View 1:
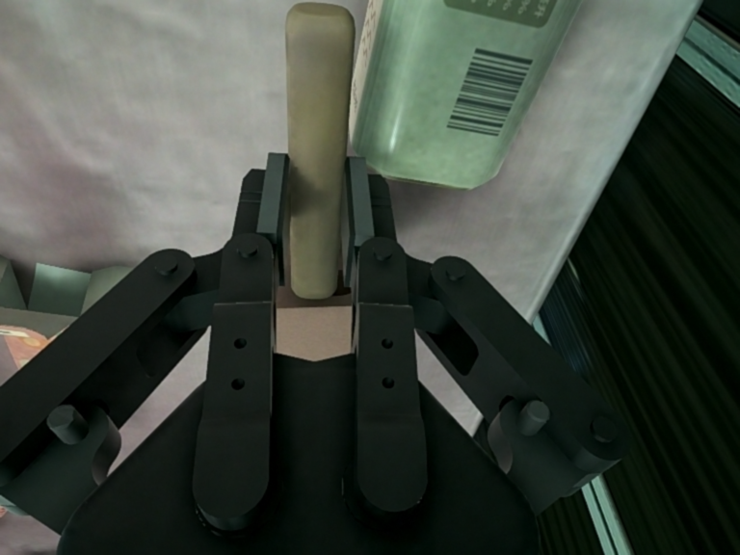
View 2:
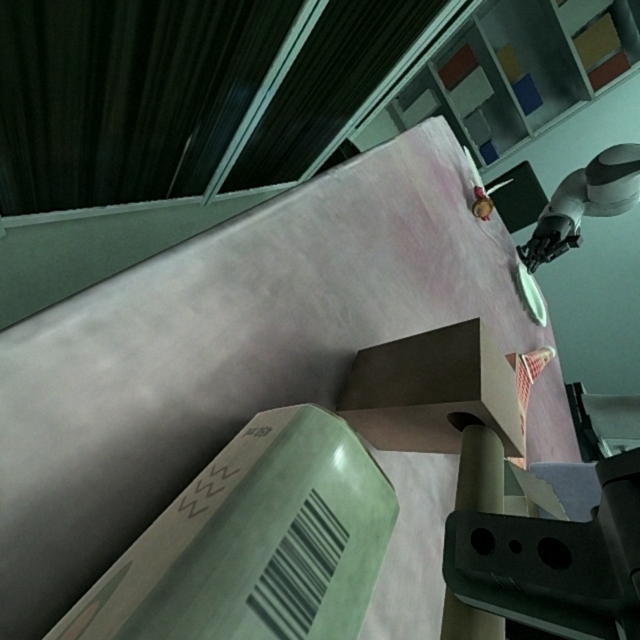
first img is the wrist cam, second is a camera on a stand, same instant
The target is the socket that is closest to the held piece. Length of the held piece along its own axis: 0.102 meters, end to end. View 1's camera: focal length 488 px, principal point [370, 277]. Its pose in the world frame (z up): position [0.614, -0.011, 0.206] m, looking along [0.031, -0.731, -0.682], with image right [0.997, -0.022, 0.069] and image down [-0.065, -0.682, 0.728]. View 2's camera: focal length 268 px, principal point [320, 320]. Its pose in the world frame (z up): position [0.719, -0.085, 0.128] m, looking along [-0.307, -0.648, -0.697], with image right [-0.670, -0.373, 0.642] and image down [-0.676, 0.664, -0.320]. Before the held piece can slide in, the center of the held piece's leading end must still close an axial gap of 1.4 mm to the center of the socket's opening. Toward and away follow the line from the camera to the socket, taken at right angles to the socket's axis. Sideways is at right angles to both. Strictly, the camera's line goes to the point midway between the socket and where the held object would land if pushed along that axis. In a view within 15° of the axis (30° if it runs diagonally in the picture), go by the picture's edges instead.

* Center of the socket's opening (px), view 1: [335, 282]
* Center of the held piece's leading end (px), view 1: [314, 287]
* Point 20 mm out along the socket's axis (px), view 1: [331, 246]
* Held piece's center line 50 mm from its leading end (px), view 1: [316, 183]
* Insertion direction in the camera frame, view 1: [0.02, 0.68, 0.73]
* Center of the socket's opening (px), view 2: [466, 423]
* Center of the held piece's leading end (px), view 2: [482, 436]
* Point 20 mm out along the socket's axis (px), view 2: [465, 468]
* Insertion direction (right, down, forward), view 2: [0.37, -0.66, 0.65]
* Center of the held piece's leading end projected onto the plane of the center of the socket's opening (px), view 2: [482, 433]
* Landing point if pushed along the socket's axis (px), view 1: [314, 289]

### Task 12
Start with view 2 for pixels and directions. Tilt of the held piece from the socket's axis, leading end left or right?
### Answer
Right

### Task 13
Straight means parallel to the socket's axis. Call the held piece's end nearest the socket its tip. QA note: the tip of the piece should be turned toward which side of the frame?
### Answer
Left

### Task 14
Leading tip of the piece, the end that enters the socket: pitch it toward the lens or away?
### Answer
Toward the lens

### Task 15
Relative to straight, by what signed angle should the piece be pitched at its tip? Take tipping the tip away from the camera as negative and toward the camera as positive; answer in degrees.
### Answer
+6°

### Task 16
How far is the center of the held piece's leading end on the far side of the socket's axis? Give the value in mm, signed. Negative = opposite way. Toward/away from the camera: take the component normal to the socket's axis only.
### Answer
6.4

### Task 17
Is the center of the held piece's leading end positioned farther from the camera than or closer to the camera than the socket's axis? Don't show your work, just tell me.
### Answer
Farther

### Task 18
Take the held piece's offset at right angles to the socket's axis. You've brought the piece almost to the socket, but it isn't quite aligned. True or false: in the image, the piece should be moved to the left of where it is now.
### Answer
True

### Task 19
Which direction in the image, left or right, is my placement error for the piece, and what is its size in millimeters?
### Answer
Right, 6.3 mm

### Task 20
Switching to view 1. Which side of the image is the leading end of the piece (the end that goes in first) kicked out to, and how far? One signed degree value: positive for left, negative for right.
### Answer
7°

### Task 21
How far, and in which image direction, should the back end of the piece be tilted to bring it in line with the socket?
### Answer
7° to the left

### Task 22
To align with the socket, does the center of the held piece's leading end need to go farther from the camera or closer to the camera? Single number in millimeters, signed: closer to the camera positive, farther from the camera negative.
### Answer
-2.2

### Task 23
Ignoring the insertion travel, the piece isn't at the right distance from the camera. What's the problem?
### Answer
It's too close to the camera.
